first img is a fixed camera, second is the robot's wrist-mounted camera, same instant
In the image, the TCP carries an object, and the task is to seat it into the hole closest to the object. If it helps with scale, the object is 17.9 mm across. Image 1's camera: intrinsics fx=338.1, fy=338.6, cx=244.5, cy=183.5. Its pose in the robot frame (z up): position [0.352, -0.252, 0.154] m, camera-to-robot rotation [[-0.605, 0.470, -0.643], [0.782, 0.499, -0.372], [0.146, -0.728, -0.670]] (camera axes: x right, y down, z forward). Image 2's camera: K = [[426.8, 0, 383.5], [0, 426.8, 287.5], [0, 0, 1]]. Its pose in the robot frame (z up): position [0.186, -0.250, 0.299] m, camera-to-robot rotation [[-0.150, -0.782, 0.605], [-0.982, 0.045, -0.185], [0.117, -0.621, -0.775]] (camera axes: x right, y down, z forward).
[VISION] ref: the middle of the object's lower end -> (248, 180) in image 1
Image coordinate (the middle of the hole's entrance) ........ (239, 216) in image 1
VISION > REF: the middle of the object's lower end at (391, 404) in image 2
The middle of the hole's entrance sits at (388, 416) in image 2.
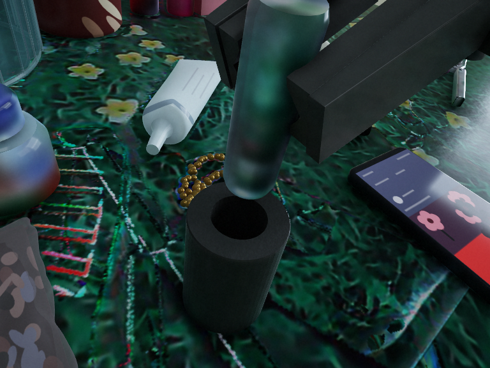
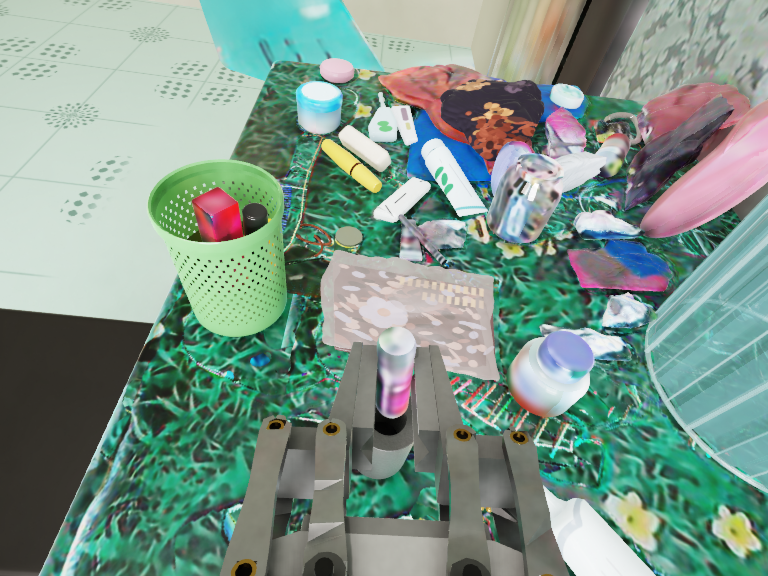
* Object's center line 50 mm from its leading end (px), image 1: (282, 39)
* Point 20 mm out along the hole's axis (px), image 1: (247, 176)
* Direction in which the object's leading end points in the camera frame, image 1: [-0.15, 0.64, 0.76]
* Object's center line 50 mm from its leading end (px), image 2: (395, 352)
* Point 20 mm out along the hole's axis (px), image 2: (392, 402)
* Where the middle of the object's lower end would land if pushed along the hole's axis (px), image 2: (387, 417)
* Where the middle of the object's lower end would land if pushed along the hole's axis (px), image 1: (240, 216)
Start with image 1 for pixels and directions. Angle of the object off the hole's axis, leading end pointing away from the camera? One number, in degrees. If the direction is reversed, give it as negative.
7
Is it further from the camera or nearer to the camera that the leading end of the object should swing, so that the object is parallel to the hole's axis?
Nearer
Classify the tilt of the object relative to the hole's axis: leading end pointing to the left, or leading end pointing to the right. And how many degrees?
Left, 1°
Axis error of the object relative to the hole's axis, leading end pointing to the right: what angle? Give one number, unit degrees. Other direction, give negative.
-1
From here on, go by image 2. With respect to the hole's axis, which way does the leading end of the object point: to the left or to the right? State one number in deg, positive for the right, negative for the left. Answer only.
6
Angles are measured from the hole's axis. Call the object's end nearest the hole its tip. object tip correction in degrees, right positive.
-6
